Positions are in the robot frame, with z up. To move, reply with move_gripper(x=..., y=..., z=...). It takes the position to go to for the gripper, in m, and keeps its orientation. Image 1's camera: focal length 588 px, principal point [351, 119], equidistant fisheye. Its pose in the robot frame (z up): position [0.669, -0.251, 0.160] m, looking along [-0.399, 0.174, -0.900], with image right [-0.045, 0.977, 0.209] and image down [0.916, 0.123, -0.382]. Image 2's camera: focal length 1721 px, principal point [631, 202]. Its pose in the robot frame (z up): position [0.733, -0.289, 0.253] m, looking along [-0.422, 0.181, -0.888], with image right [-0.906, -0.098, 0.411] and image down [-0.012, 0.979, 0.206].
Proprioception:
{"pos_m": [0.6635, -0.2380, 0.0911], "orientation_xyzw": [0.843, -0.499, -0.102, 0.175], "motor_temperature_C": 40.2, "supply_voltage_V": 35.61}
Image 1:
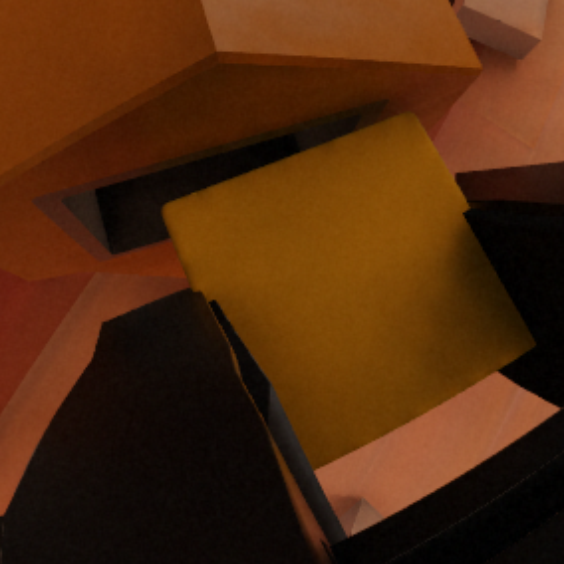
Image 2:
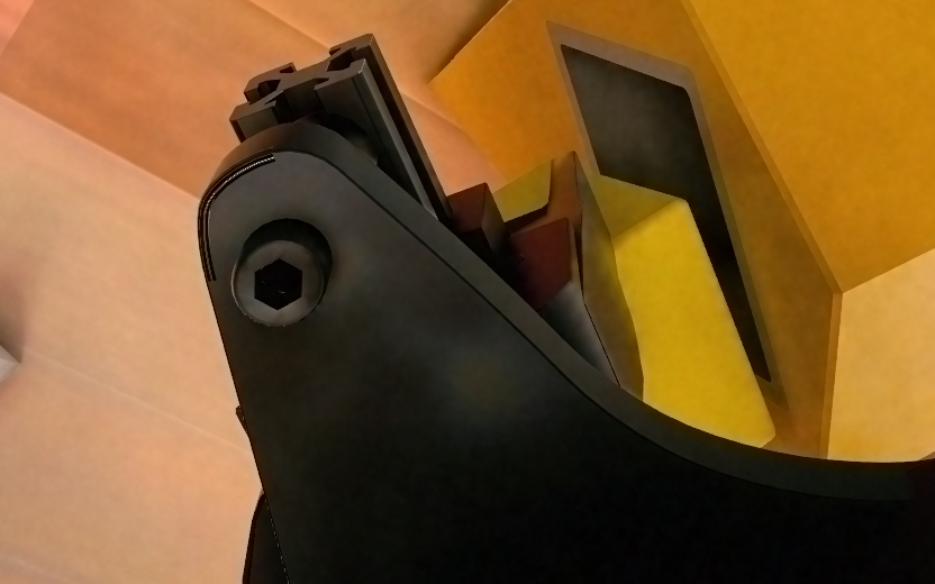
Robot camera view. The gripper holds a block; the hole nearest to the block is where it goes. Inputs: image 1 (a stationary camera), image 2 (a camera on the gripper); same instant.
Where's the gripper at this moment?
[0.6635, -0.2380, 0.0911]
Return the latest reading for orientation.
[0.843, -0.499, -0.102, 0.175]
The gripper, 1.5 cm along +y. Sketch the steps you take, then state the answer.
Now at [0.6635, -0.2380, 0.0911]
Move by [0.0000, 0.0150, 0.0000]
x: 0.6635 + 0.0000 = 0.6635
y: -0.2380 + 0.0150 = -0.2230
z: 0.0911 + 0.0000 = 0.0911
Answer: move_gripper(x=0.6635, y=-0.2230, z=0.0911)
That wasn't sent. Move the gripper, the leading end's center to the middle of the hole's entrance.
move_gripper(x=0.6627, y=-0.2468, z=0.0871)
